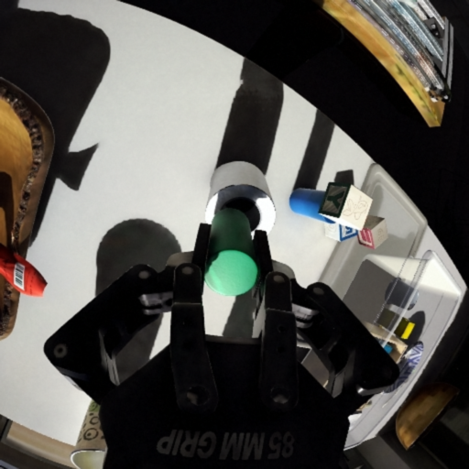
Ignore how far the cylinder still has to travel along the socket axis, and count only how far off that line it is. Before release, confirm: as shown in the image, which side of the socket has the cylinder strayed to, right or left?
Left
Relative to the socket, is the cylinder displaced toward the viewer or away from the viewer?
Away from the viewer
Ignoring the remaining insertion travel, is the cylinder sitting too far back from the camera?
Yes.
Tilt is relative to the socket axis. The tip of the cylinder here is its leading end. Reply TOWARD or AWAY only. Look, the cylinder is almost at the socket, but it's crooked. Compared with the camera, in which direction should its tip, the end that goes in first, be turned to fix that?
TOWARD
